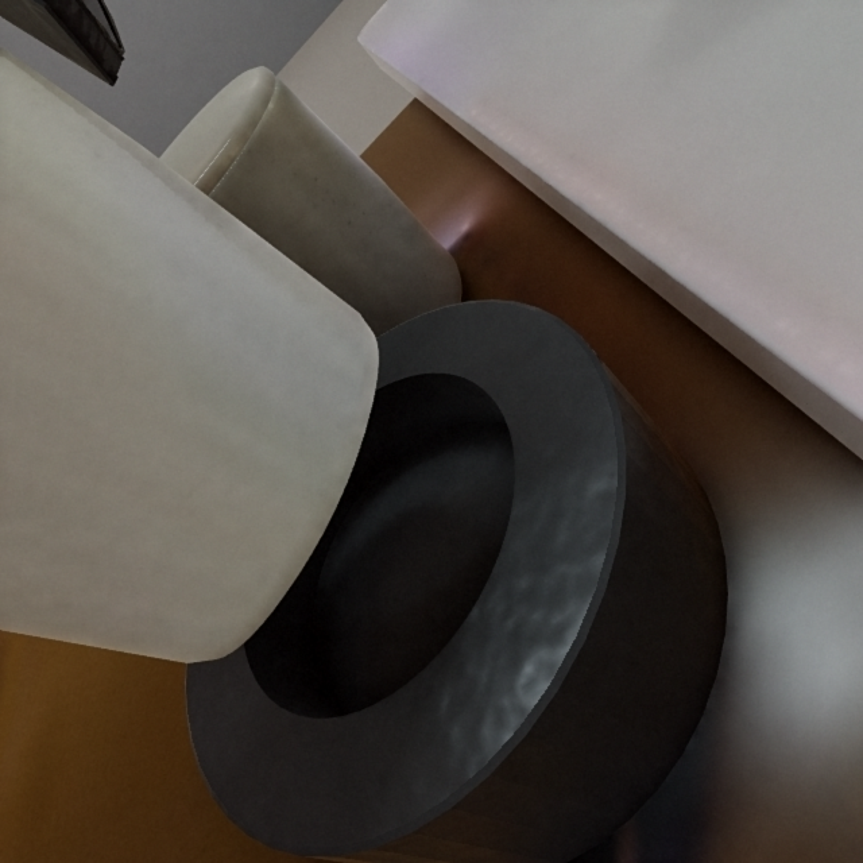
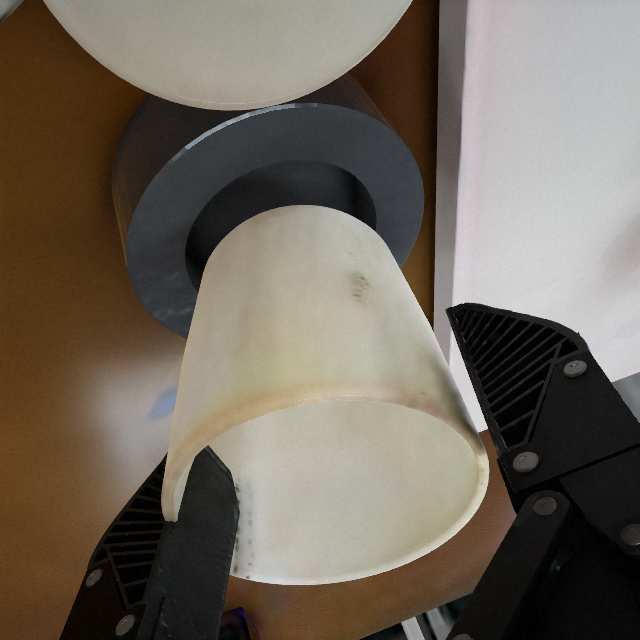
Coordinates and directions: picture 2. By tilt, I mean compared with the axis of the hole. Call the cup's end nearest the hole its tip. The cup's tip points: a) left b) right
b
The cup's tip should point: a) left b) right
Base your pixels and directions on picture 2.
a
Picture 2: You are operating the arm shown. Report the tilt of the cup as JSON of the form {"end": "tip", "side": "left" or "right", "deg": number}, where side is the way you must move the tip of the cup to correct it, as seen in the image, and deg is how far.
{"end": "tip", "side": "left", "deg": 10}
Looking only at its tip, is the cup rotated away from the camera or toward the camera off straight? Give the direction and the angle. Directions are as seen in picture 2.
Away from the camera, 10°
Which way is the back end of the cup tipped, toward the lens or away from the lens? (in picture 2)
Toward the lens
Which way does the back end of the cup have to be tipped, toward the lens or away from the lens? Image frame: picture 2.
Away from the lens
